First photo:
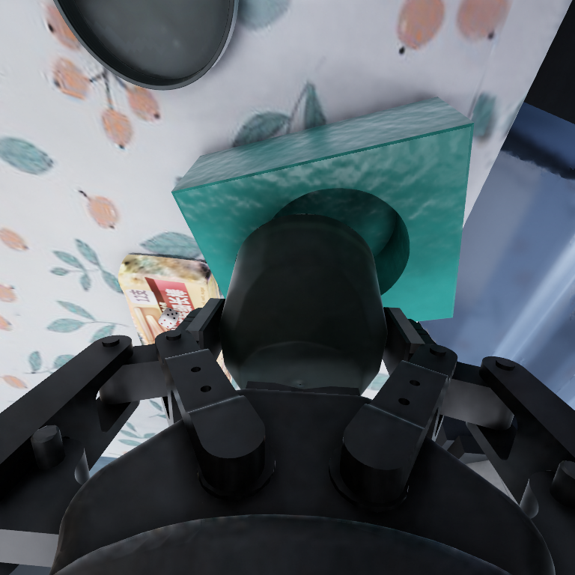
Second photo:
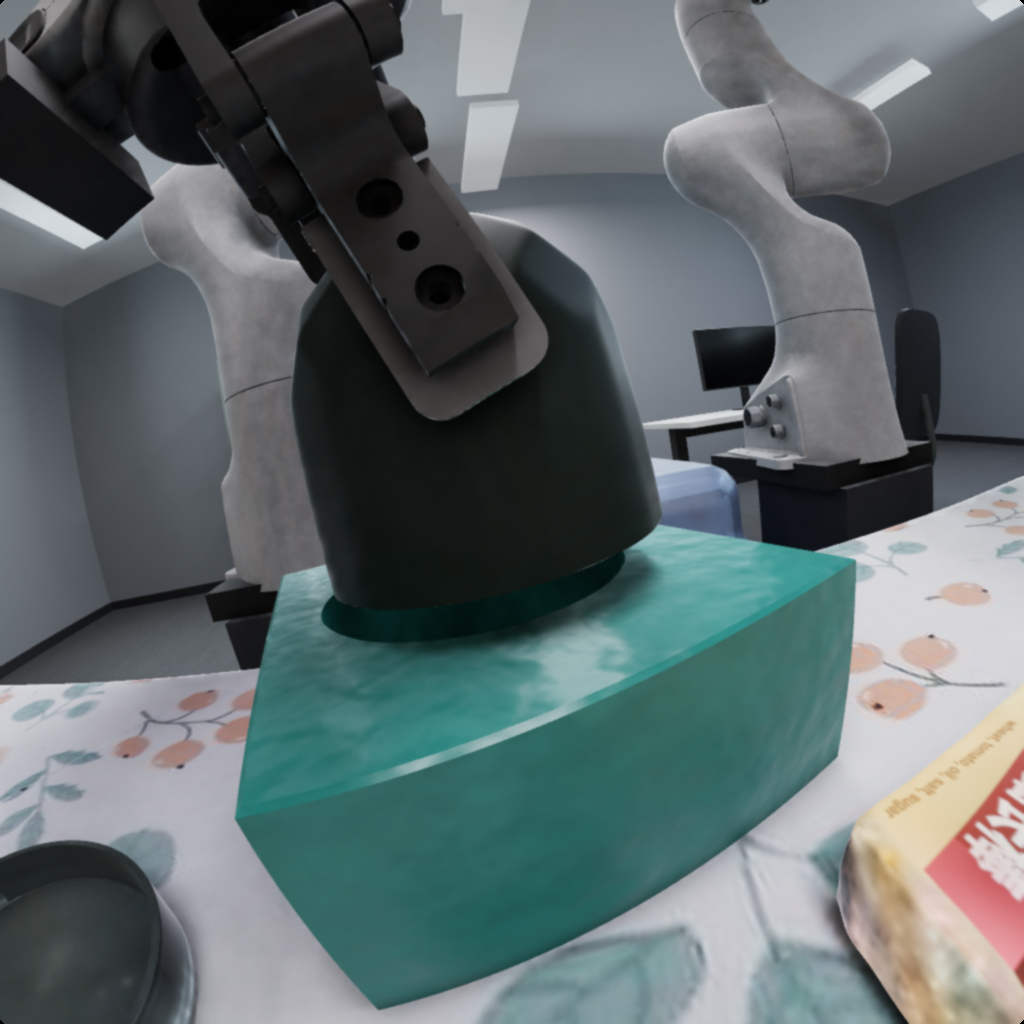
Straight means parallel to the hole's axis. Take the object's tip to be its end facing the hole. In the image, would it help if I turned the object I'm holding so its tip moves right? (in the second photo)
No

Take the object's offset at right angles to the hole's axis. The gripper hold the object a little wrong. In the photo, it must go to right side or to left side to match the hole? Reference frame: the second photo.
Left side

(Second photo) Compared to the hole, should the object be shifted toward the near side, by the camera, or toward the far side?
Toward the far side, 15.4 mm.

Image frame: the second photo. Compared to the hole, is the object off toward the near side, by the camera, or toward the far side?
Toward the near side, 15.4 mm.

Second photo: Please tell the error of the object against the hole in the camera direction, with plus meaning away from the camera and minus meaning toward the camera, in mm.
-15.4 mm
